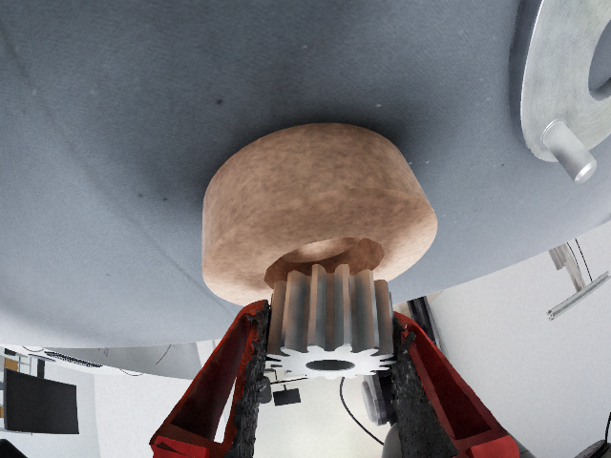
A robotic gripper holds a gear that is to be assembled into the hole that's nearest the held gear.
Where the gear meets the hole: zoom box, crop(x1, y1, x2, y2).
crop(200, 190, 440, 430)
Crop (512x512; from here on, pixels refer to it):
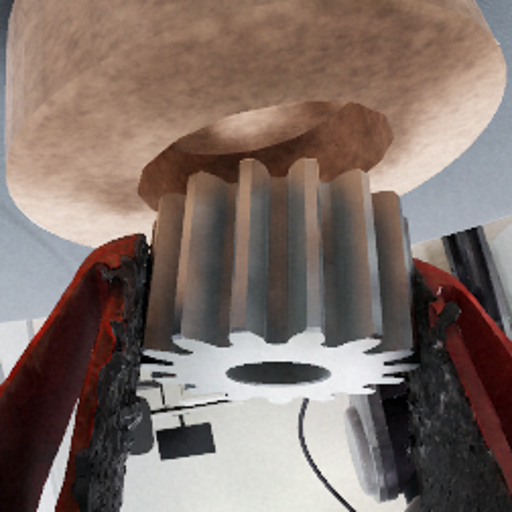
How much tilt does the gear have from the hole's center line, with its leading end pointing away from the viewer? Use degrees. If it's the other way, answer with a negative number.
12
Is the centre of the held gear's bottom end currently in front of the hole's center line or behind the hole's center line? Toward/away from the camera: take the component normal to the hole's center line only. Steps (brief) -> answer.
Leading end at (280, 228), hole at (268, 171)
Gap along the axis ≈ 9.6 mm
Pushed straight in, it lands at (267, 177)
Its miss has a component of 5.4 px away from the viewer
Scale that way ≈ 2.25 px/mm
Offset = 5.4 / 2.25 = 2.4 mm
Answer: Behind
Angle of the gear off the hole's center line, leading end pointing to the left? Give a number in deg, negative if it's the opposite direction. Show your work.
Leading end at (280, 228)
20 mm back along its center line: (279, 341)
If it were straight, that would be at (308, 343)
The difference has a component of 27.3 px to the left
At about 6.51 px/mm, that's 27.3 / 6.51 = 4.2 mm
Its rear end leans asin(4.2 / 20) = 12° that way, so its leading end points to the right
Answer: -12
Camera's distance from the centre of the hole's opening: 10.1 cm
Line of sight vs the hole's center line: 67 degrees
